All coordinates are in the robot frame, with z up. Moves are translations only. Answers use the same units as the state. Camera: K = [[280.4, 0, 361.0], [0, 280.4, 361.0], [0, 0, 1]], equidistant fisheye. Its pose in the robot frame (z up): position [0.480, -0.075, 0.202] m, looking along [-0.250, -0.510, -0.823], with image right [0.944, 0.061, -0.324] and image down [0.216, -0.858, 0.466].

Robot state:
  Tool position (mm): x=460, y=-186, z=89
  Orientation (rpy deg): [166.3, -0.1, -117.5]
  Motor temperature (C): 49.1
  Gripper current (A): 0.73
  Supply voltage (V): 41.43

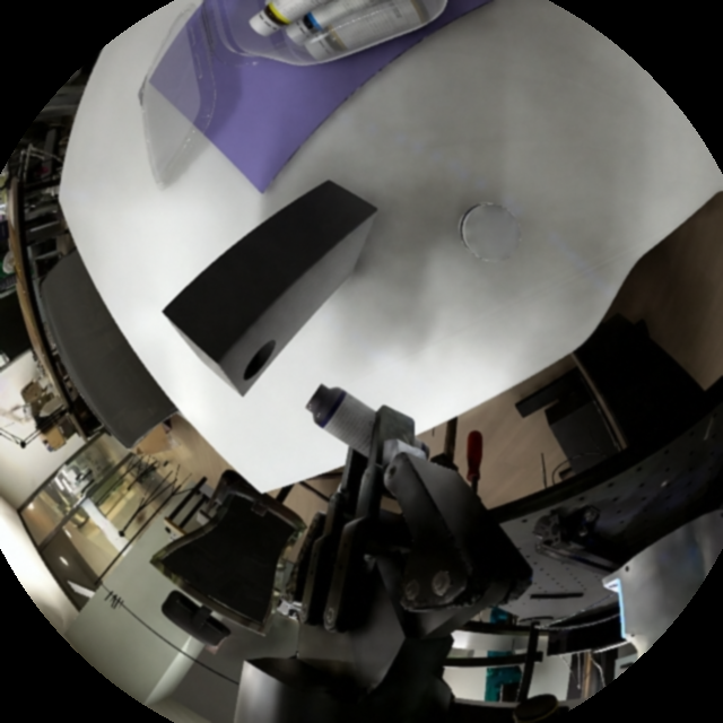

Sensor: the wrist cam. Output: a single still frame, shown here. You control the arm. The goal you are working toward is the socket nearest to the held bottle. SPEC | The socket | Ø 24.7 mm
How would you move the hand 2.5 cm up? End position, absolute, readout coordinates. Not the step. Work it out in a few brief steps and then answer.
Now at x=460, y=-186, z=89
Move by x=0, y=0, z=25
x: 460 + 0 = 460
y: -186 + 0 = -186
z: 89 + 25 = 114
Answer: x=460, y=-186, z=114
